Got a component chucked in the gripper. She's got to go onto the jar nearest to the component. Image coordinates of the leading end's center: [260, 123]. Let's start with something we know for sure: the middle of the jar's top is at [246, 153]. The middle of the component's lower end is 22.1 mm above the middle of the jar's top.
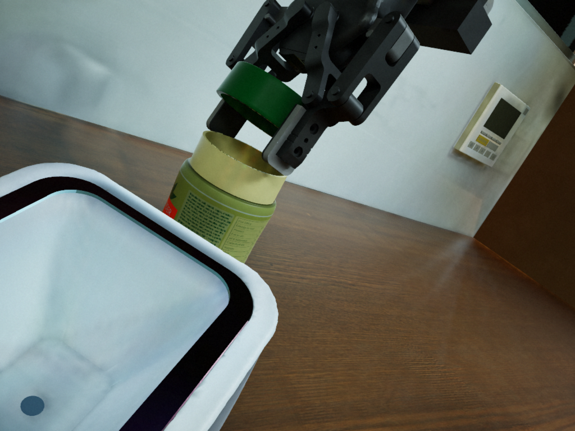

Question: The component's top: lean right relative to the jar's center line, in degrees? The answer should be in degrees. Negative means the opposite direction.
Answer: +8
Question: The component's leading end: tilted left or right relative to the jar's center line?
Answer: Left
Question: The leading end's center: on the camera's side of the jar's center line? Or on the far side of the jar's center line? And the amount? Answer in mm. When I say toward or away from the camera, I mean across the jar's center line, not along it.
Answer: Can't tell exactly from this view: somewhere between 8.0 mm to the camera's side and 5.0 mm to the far side. I'd look again from closer, or from another side.
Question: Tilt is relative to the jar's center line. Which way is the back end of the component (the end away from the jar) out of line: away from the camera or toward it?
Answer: Away from the camera
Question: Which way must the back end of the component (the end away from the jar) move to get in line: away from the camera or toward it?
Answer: Toward it
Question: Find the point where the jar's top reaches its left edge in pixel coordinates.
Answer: [203, 131]
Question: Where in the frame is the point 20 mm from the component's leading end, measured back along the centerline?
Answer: [278, 97]
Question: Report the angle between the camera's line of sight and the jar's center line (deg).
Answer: 78 degrees
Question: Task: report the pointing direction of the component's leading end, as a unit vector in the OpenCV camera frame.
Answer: [-0.56, 0.83, 0.00]
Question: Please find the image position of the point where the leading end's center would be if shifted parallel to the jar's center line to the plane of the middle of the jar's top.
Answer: [245, 153]
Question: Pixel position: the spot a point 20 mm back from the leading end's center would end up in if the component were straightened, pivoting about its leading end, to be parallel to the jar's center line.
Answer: [275, 94]
